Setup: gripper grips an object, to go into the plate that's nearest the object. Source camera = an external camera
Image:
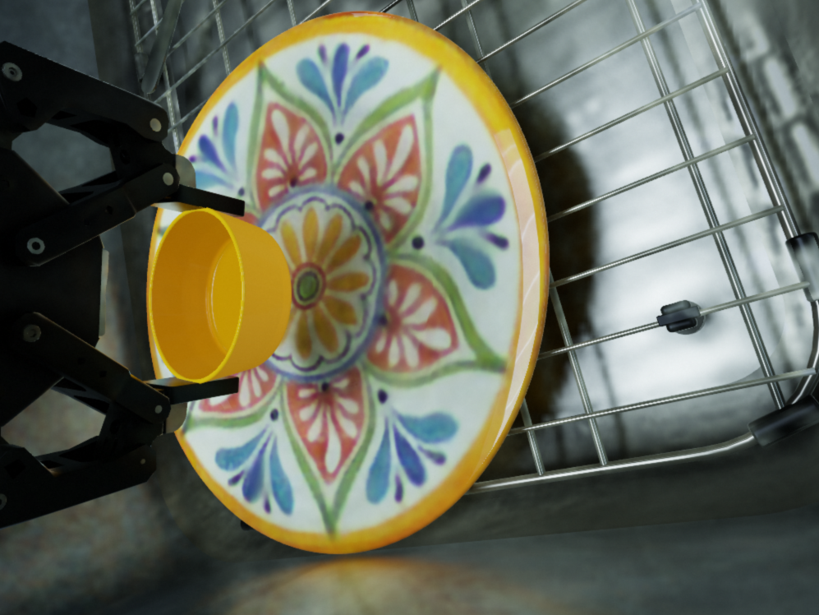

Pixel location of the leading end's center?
[249, 297]

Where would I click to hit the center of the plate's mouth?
[289, 273]

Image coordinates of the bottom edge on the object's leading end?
[244, 366]

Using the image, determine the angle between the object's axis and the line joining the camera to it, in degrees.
55

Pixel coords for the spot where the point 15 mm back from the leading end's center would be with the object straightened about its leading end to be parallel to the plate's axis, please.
[222, 295]

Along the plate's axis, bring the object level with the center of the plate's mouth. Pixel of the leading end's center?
[294, 299]

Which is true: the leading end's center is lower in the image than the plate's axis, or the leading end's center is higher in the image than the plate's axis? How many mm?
13.0 mm lower

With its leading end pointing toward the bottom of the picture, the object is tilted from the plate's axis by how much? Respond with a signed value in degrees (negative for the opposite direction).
-1

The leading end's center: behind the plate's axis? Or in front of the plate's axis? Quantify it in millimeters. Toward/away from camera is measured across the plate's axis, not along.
5.1 mm in front

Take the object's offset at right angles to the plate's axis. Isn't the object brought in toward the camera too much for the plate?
Yes

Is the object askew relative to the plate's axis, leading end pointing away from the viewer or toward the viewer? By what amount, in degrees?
5° toward
